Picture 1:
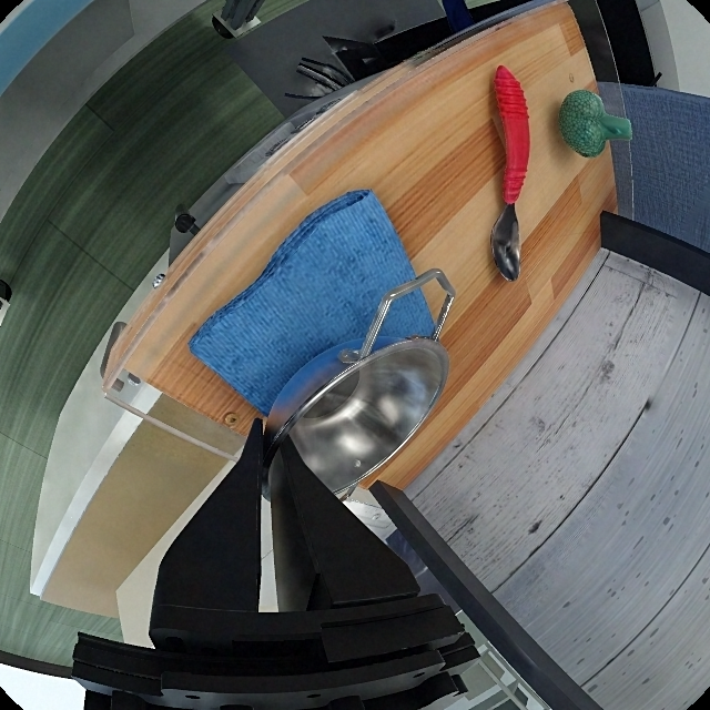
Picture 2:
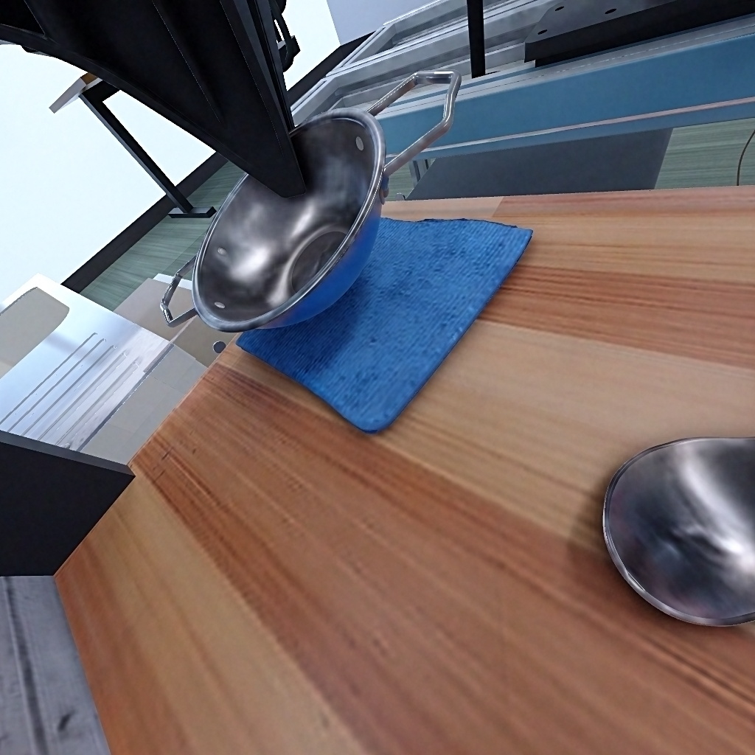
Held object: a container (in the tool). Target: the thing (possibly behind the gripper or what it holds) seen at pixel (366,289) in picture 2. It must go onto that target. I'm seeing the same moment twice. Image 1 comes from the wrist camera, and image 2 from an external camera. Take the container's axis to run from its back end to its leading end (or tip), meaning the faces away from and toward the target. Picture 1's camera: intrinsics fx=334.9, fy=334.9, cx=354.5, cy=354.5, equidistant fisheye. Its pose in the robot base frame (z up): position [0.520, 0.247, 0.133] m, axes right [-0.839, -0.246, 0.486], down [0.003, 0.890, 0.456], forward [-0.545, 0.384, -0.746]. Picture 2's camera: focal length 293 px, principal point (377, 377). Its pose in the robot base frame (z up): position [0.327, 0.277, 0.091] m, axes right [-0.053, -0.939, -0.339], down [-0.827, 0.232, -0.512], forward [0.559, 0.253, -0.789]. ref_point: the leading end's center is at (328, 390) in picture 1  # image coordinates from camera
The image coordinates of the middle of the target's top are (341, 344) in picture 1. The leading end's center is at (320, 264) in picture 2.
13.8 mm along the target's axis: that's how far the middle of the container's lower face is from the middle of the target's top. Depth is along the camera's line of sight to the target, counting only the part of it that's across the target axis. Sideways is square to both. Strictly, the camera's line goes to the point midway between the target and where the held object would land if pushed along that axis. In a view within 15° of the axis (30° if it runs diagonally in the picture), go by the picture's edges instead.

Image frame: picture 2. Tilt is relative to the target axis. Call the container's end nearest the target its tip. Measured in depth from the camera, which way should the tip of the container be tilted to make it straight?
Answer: Toward the camera
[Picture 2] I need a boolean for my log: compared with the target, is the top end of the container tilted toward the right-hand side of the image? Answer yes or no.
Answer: no
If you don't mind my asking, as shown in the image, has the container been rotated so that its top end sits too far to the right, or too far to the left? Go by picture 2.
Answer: Its top end sits 13° too far to the left.
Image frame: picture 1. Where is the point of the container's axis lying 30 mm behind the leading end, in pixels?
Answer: (366, 437)
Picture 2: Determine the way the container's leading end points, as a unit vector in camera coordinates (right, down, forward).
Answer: [0.48, 0.31, 0.82]
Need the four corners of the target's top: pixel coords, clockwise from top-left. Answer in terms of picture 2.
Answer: (358, 209), (536, 224), (381, 443), (232, 341)
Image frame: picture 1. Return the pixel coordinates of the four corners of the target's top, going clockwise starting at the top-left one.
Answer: (179, 348), (372, 185), (447, 342), (321, 458)
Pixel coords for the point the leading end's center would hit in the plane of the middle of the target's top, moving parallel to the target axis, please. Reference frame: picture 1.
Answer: (316, 375)
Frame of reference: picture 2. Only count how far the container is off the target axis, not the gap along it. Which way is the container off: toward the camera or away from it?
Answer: Away from the camera, 15 mm.
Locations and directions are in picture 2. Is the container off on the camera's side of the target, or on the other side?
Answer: the other side
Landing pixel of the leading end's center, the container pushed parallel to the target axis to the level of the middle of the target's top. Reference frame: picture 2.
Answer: (334, 287)
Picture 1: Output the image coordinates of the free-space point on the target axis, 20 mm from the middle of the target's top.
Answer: (362, 364)
